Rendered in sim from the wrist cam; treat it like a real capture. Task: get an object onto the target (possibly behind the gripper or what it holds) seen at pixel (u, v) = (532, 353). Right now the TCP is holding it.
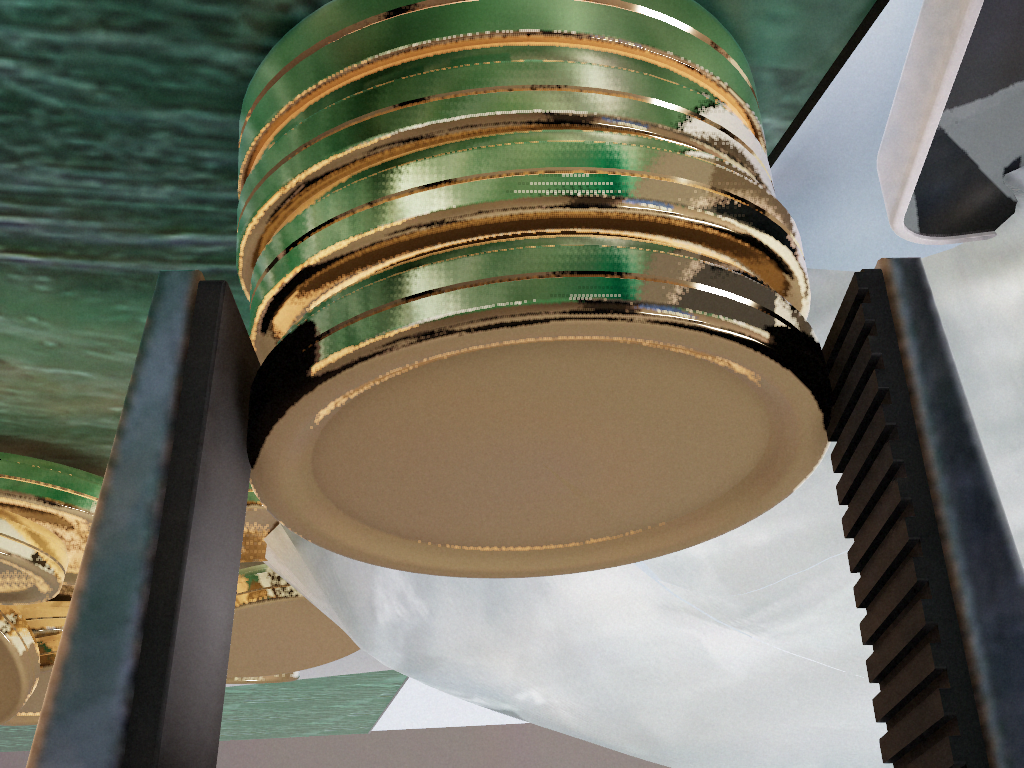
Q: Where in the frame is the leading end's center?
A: (535, 401)
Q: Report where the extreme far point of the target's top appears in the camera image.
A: (539, 443)
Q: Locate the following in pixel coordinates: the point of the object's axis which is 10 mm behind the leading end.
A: (542, 469)
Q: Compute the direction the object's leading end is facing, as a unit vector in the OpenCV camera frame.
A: [-0.07, -0.86, 0.50]
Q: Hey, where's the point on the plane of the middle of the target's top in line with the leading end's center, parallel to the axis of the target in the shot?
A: (531, 354)
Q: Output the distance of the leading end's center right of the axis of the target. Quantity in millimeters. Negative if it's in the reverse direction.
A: -0.1
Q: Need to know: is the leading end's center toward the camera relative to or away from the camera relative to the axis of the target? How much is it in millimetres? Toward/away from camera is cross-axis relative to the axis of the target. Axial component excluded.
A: Away, 0.1 mm
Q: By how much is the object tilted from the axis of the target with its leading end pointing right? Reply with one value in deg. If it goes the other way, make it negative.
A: 0
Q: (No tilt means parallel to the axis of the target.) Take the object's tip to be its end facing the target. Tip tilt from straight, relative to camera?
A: 8° away from the camera.
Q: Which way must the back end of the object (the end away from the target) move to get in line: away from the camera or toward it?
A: Away from the camera
